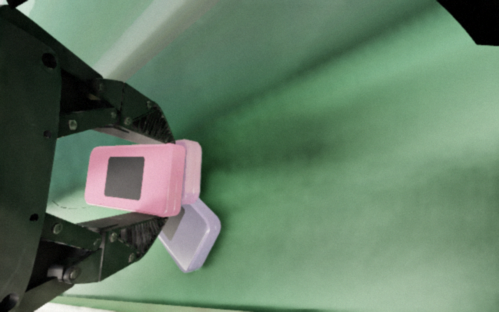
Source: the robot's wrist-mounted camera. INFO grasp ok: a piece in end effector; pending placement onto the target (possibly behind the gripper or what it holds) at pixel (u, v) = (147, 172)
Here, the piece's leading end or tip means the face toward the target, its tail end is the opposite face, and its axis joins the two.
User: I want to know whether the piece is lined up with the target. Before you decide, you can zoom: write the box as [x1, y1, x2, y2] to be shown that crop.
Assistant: [70, 110, 210, 250]
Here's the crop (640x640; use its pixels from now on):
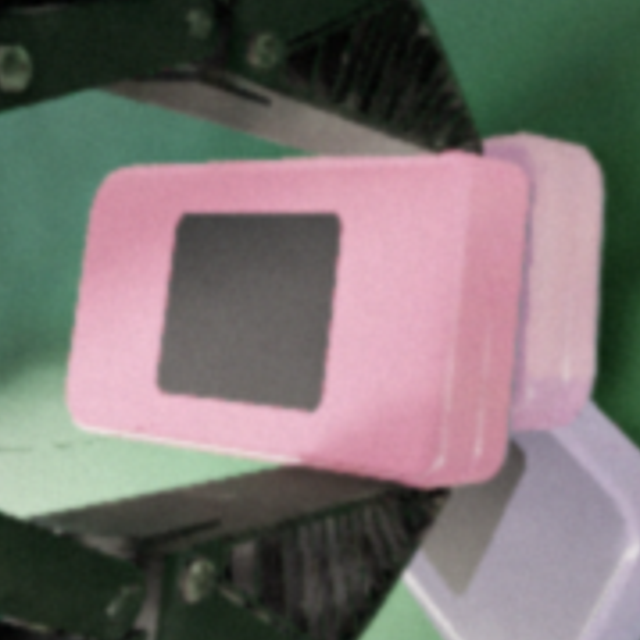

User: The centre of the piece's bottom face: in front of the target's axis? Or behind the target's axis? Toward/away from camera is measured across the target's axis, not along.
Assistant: In front

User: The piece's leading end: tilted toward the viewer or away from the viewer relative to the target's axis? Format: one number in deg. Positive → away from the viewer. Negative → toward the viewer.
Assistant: +7

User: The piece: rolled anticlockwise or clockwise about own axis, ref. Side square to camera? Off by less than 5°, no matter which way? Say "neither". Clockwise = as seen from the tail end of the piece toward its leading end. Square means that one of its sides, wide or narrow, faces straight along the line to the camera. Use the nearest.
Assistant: neither

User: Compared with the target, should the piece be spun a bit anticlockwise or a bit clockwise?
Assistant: anticlockwise

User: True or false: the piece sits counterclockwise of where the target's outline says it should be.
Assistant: False.
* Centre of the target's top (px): (356,285)
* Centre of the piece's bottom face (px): (319,310)
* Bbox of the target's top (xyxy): [210, 126, 544, 435]
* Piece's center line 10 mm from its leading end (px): (271,308)
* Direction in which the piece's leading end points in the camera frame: [0.47, 0.13, 0.87]
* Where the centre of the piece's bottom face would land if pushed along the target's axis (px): (361,313)
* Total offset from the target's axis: 6.2 mm
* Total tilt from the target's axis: 7°
